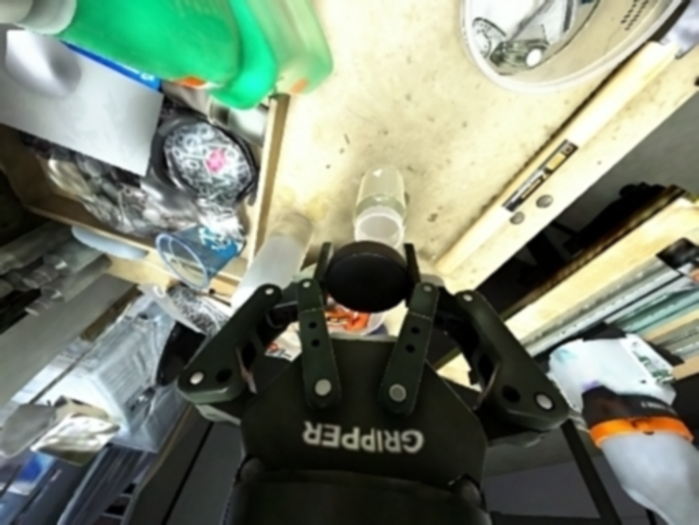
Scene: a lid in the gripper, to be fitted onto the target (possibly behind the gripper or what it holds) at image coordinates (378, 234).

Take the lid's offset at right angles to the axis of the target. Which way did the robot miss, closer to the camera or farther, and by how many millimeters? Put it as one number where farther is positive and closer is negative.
-10.5 mm
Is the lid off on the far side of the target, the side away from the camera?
No
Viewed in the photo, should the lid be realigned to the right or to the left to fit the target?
Right
